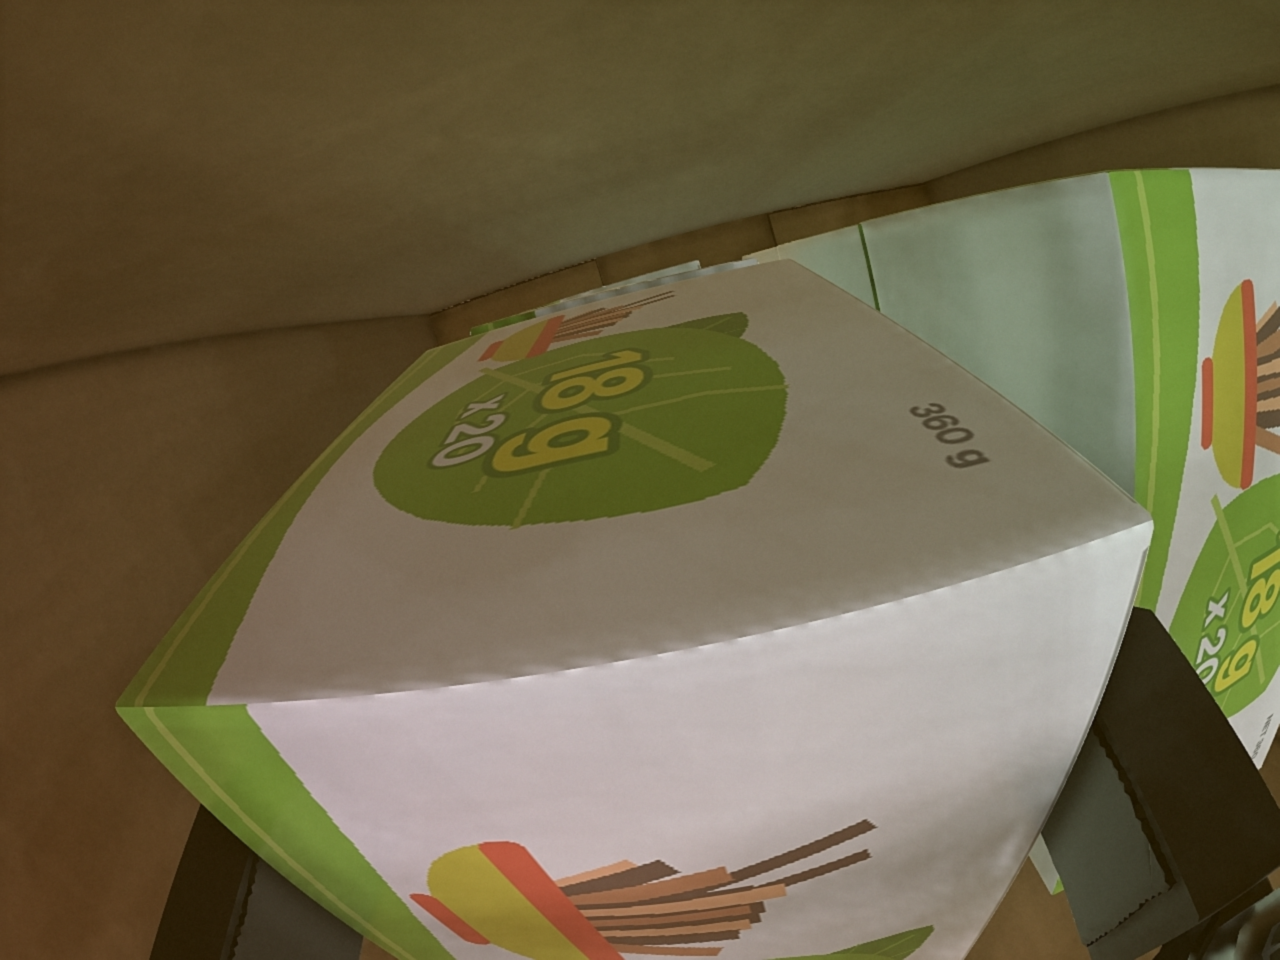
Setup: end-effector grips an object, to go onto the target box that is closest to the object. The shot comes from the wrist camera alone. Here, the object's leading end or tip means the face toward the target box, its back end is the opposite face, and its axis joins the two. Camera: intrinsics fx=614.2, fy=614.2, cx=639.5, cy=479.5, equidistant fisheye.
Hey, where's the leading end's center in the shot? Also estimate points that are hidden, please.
[681, 592]

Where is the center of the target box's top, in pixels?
[676, 555]

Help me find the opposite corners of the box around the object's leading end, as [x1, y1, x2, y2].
[425, 256, 841, 777]

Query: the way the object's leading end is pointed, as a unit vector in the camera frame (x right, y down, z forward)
[-0.01, -0.47, 0.88]

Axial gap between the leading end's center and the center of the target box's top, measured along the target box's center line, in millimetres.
20 mm

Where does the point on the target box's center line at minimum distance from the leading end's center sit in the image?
[681, 590]

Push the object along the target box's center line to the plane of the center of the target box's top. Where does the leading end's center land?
[676, 557]

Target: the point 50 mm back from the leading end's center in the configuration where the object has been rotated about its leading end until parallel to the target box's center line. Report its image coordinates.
[701, 734]

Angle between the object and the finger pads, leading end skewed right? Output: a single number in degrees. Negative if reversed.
0

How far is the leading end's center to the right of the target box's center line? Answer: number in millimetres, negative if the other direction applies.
0

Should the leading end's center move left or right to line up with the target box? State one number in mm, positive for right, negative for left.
0

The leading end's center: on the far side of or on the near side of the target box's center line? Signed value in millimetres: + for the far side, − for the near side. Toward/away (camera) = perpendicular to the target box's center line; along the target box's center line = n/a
1

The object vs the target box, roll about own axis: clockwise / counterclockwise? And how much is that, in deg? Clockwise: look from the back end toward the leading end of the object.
0 degrees

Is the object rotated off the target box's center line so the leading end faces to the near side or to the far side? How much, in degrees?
Near side, 10 degrees

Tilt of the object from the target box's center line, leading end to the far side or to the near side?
Near side

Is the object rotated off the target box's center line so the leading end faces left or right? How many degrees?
Right, 1 degree

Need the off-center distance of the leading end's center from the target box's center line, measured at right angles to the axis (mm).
1 mm
